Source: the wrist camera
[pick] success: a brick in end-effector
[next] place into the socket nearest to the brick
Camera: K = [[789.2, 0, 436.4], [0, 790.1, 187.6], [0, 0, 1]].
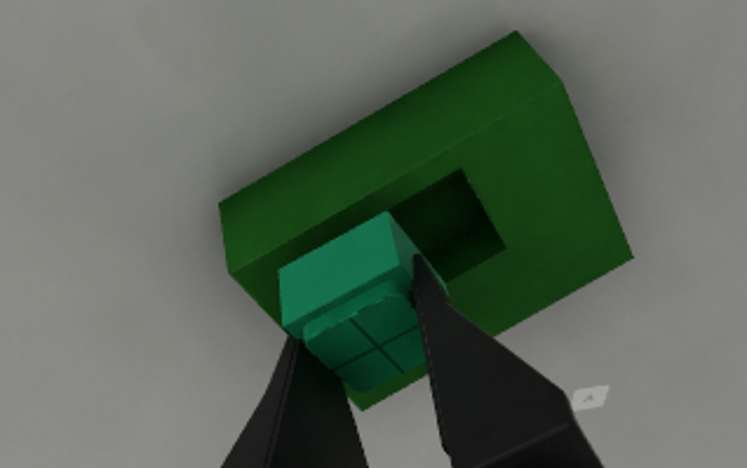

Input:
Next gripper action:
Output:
Swing the brick's tail end 6° to the right, pivoting on its leading end. Roll it 3° clockwise, as seen from its tail end. Move the brick 20.0 mm to the right and 7.6 mm further from the camera. Then guide it straight in.
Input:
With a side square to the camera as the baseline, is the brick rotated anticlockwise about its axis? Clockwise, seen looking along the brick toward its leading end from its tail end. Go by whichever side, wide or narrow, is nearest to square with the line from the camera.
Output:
Yes
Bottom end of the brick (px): [364, 276]
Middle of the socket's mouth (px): [430, 241]
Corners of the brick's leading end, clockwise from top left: [277, 269], [386, 209], [444, 282], [344, 334]
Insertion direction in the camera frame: [-0.29, -0.56, 0.77]
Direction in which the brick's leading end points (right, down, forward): [-0.20, -0.61, 0.76]
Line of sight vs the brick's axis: 45°
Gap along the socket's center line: 11.1 mm
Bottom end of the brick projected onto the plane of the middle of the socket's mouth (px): [355, 249]
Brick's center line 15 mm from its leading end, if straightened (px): [378, 315]
